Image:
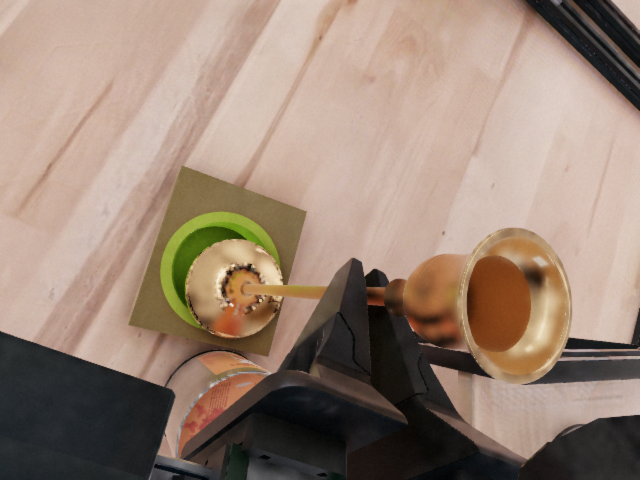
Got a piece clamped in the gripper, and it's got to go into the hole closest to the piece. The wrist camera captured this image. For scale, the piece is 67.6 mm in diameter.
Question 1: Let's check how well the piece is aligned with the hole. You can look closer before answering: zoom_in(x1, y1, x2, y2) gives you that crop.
zoom_in(110, 150, 440, 480)
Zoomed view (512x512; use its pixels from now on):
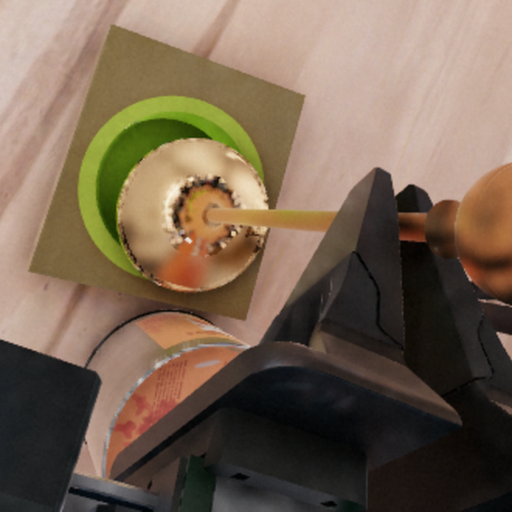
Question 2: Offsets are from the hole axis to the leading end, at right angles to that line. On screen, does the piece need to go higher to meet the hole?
Yes
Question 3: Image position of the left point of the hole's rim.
(95, 186)
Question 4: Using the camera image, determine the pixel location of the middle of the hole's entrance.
(176, 187)
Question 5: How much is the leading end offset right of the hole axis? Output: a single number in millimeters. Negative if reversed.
+7.9
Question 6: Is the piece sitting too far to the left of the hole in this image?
No
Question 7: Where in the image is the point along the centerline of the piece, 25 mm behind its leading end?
(209, 215)
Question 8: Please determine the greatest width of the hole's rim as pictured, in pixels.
155
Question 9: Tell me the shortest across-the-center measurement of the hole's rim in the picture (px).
153
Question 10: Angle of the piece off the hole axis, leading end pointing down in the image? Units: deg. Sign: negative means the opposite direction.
-1
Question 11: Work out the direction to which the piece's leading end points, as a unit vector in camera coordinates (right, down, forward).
[-0.42, 0.08, 0.90]
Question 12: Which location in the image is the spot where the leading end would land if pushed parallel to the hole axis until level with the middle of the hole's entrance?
(193, 214)
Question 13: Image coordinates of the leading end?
(194, 214)
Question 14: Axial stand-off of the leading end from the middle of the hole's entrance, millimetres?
Hard to tell from nearly end-on: roughly 0 to 25 mm. A side view would settle it.
